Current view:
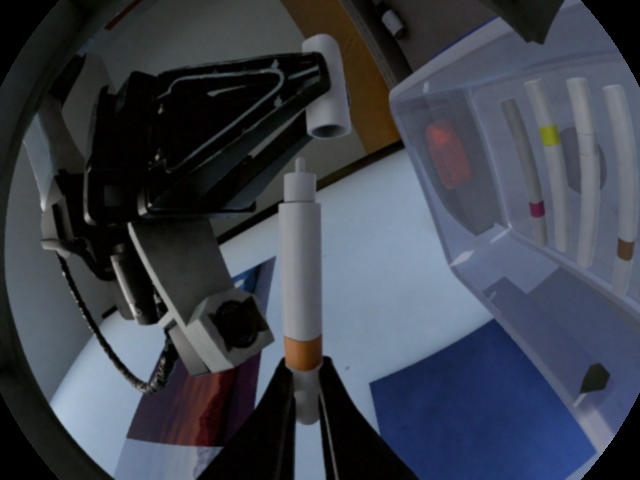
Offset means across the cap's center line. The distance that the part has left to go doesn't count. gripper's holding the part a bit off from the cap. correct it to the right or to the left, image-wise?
to the right

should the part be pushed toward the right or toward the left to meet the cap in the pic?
toward the right

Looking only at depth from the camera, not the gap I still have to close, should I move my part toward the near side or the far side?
Toward the near side.

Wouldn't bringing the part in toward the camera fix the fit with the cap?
Yes

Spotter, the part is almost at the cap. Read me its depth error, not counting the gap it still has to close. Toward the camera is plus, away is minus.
-6.3 mm

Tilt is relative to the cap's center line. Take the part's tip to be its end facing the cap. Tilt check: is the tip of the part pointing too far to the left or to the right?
right

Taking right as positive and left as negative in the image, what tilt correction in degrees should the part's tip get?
-4°

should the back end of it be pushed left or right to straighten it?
right
